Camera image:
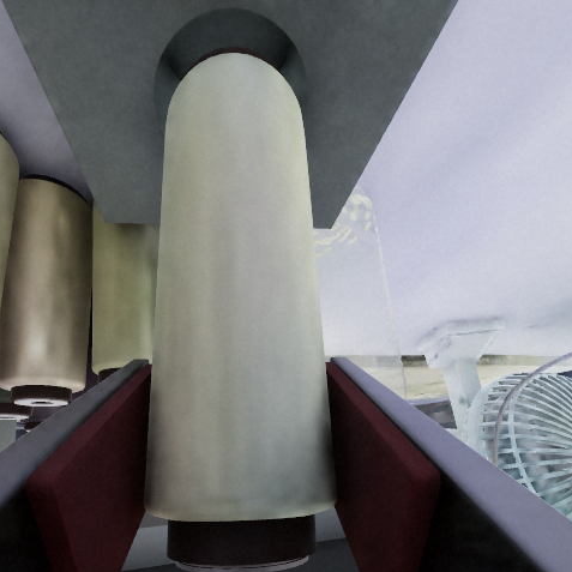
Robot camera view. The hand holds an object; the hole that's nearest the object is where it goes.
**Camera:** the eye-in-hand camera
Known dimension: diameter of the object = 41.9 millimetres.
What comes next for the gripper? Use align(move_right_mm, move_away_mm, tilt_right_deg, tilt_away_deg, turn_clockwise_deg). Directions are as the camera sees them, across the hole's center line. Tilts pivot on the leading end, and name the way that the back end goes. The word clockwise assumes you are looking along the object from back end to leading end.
align(-0.5, -2.2, 2, 9, 0)
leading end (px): (235, 131)
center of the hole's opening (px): (232, 114)
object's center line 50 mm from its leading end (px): (238, 254)
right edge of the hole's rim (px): (307, 107)
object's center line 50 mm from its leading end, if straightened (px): (245, 272)
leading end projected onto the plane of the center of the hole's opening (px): (234, 121)
